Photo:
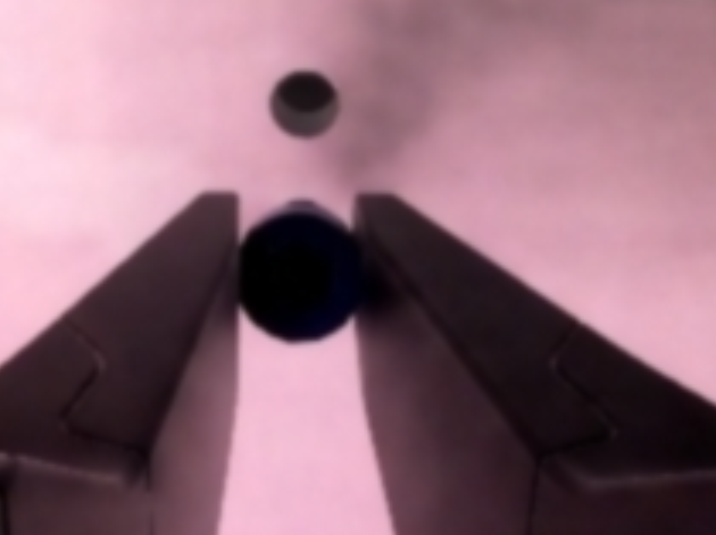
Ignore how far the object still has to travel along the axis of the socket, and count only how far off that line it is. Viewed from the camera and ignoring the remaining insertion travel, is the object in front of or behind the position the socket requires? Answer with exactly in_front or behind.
behind
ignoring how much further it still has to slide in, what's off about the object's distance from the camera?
it's too far
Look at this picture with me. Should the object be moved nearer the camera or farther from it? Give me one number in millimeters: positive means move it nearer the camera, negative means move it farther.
+14.2 mm
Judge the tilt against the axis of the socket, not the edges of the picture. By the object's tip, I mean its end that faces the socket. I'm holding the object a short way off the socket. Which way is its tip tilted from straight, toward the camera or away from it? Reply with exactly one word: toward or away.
away
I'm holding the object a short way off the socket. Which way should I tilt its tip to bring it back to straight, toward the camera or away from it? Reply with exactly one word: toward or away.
toward
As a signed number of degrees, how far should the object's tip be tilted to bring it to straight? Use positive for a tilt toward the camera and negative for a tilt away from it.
+12.0°
